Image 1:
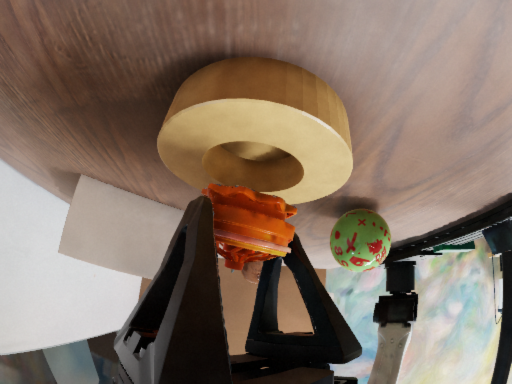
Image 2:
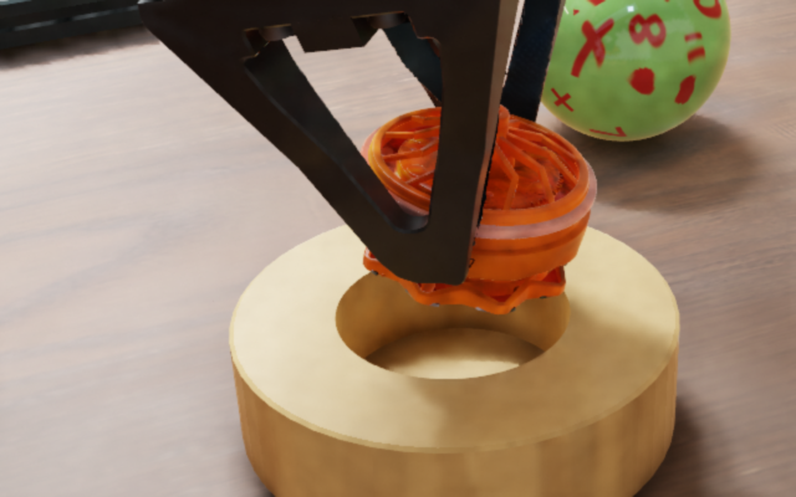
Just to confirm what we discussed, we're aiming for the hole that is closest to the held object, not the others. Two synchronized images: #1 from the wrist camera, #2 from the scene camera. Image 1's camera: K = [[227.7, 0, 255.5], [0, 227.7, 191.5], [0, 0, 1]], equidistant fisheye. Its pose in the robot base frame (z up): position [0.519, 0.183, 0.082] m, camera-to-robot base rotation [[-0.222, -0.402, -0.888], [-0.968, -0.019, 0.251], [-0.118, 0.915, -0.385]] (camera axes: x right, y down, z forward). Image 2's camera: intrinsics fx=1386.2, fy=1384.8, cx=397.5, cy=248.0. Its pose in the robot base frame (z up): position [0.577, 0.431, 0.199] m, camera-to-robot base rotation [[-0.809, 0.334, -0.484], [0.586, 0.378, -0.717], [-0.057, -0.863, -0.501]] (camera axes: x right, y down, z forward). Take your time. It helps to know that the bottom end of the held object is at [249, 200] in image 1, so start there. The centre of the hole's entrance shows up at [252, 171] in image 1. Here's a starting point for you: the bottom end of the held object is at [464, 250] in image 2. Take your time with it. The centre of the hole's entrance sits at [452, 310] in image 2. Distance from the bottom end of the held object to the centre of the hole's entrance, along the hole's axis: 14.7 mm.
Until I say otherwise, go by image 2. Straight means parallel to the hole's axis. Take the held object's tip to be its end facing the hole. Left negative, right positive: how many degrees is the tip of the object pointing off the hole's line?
-10°
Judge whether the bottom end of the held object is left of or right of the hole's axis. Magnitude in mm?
3 mm right
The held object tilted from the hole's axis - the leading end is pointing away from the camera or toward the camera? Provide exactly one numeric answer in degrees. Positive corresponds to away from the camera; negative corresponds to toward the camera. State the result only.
3
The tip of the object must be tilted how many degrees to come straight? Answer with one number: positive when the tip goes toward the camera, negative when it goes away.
+3°
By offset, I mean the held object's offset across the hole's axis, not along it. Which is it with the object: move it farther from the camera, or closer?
Move it closer to the camera, 2 mm.
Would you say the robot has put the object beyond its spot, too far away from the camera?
Yes
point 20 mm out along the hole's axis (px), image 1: [247, 207]
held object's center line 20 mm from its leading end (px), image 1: [240, 238]
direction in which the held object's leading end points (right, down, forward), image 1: [0.22, -0.94, 0.25]
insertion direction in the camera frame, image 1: [0.12, -0.92, 0.39]
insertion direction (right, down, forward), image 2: [0.06, 0.86, 0.50]
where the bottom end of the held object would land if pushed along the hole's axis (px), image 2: [466, 305]
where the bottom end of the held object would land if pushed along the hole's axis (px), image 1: [252, 174]
